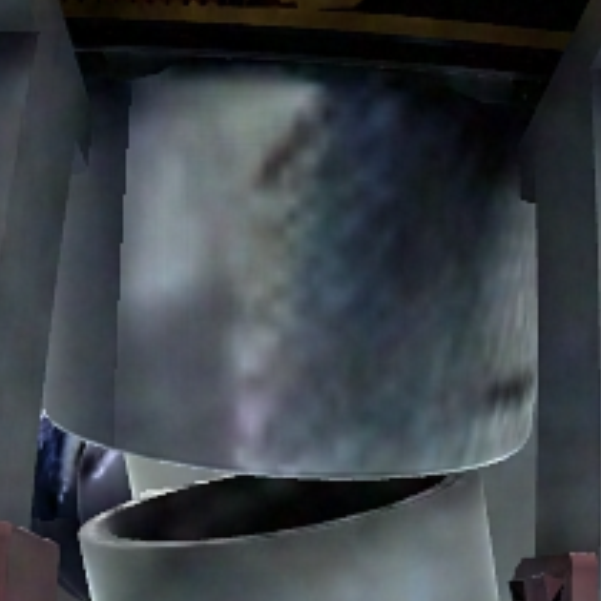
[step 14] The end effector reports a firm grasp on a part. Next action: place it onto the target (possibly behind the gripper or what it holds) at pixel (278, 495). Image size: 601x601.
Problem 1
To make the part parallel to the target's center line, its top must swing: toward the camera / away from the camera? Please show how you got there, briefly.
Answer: If it were straight, the part would be seen about 84° from end-on
It's seen about 78° from end-on
Its top leans 84 - 78 = 6° toward the camera, so its bottom points away from the camera
Answer: away

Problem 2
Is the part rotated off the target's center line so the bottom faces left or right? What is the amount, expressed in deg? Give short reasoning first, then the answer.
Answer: Bottom at x=285, y=412
30 mm back along its center line: x=300, y=181
If it were straight, that would be at x=247, y=185
The difference has a component of 51.8 px right
At about 7.79 px/mm, that's 51.8 / 7.79 = 6.6 mm
Its top leans asin(6.6 / 30) = 13° that way, so its bottom points left
Answer: left, 13°
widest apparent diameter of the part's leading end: 490 px
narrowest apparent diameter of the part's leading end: 109 px
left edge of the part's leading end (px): x=41, y=399
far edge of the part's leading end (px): x=281, y=369
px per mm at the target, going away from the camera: 1.3
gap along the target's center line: 10.8 mm
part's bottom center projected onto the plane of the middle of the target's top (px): x=299, y=493
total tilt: 15°
